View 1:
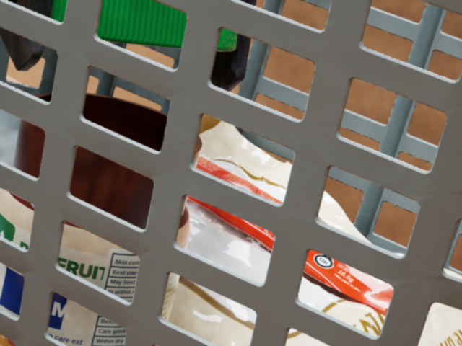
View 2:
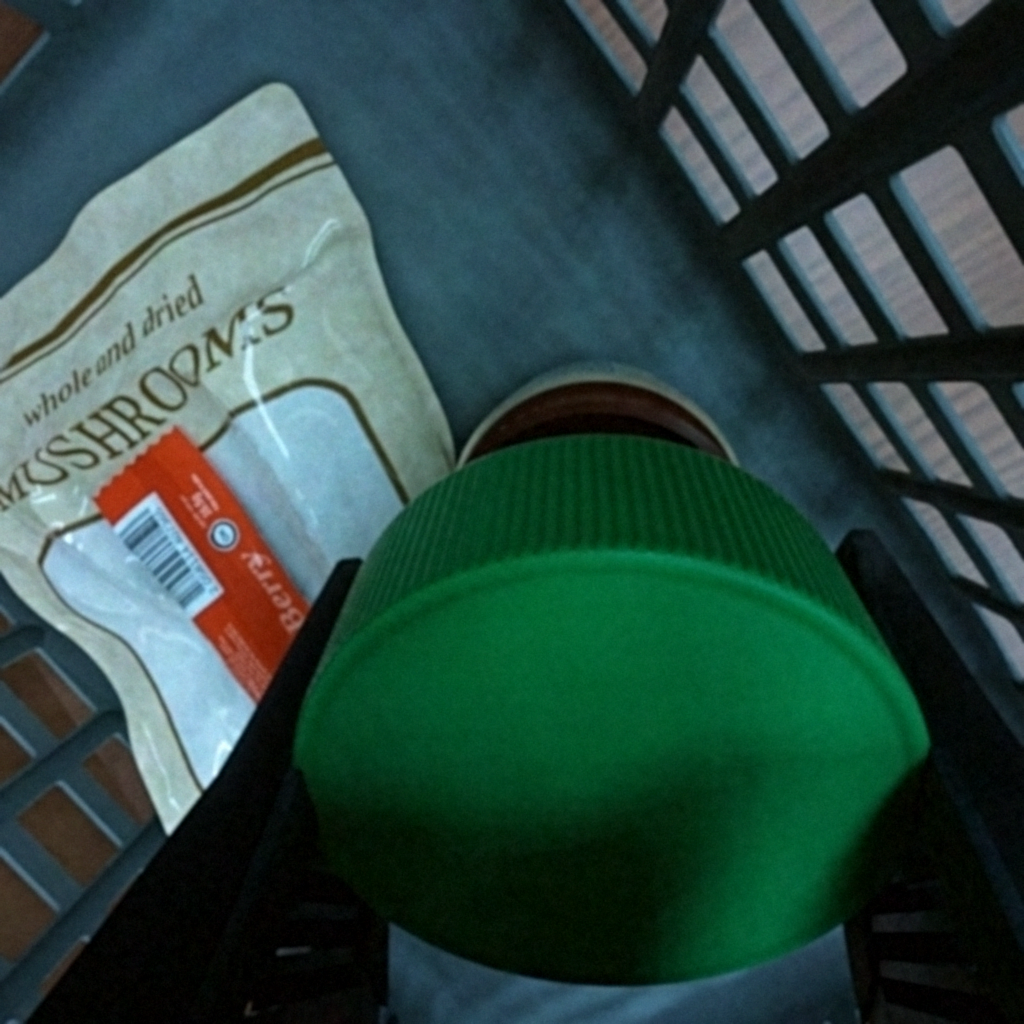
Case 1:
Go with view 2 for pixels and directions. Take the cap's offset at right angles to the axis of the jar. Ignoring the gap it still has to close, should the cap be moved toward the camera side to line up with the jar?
Yes

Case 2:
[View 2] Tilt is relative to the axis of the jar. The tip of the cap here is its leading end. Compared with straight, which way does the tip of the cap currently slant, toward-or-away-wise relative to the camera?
Toward the camera
